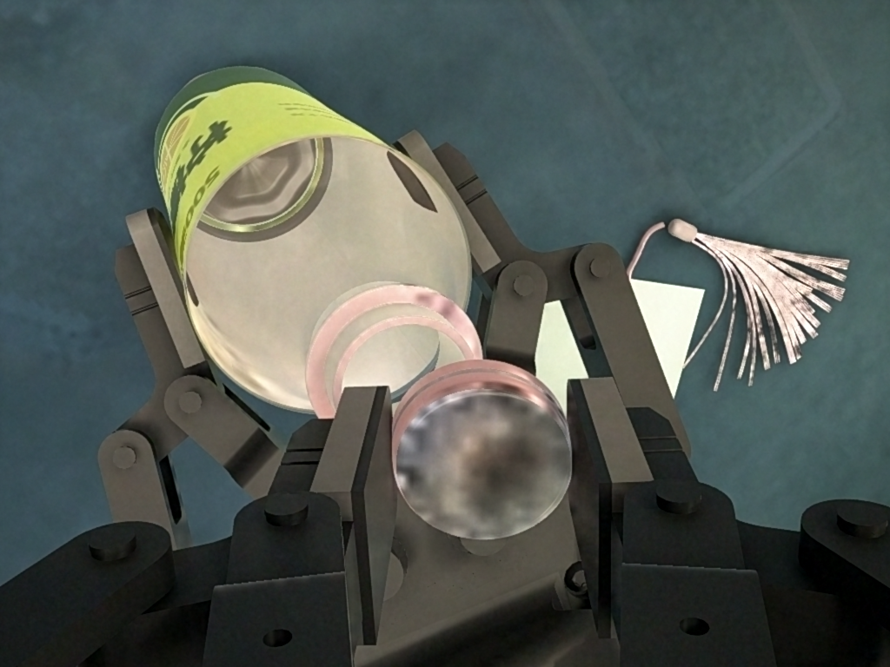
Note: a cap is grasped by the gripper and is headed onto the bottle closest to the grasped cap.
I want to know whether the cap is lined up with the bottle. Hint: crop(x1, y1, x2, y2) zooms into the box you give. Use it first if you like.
crop(270, 200, 680, 610)
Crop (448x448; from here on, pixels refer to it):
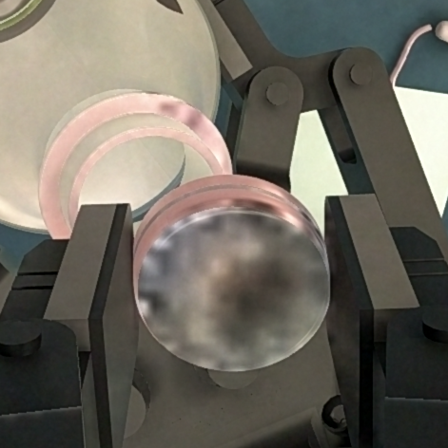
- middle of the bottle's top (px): (149, 204)
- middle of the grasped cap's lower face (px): (228, 261)
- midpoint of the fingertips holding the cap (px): (230, 281)
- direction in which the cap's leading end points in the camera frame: [0.02, -0.40, 0.92]

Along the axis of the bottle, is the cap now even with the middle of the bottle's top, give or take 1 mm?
no
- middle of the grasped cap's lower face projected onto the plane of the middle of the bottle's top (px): (207, 230)

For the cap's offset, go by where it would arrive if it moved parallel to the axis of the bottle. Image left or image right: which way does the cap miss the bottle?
Image right

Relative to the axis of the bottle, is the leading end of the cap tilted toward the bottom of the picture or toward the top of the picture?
up

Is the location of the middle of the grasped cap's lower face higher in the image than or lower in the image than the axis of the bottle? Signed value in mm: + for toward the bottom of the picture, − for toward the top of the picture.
5.2

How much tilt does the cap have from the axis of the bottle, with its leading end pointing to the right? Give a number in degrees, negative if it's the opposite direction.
15
